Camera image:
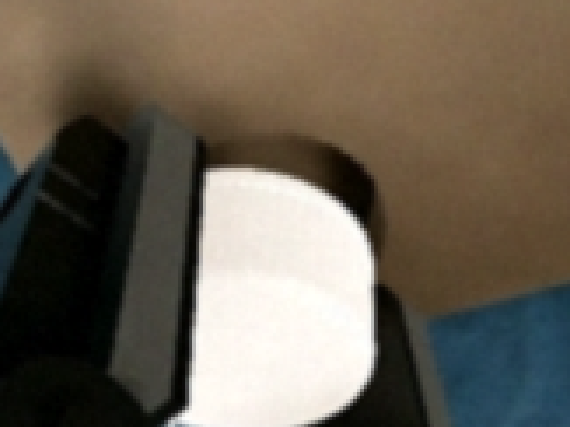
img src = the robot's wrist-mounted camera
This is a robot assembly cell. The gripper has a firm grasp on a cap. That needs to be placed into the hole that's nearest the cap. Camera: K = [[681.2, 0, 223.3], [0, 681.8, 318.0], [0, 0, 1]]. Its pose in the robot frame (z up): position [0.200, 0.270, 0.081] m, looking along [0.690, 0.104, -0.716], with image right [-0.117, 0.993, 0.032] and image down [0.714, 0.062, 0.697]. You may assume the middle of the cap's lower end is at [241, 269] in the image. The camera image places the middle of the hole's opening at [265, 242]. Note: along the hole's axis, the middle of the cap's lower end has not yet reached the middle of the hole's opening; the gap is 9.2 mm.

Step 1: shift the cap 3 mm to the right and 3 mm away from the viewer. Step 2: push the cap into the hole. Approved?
No. Swing the cap's rear end 7 degrees to the right and 7 degrees toward the viewer, pivoting on its leading end. Then make that move, and guide it straight in.
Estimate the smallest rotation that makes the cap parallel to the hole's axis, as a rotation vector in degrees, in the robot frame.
[-5, -8, 0]
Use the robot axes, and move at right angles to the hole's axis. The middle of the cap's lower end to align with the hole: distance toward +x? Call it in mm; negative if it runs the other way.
3
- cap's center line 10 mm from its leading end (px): [236, 333]
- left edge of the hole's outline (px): [145, 255]
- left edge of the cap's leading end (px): [117, 271]
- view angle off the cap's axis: 47 degrees
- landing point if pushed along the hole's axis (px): [238, 225]
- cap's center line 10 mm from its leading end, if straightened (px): [245, 326]
